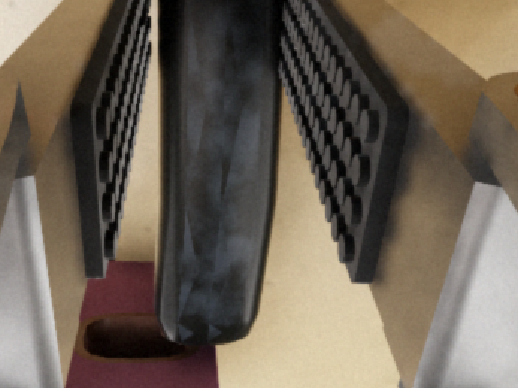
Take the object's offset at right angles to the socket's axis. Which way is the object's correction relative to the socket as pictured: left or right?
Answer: Left
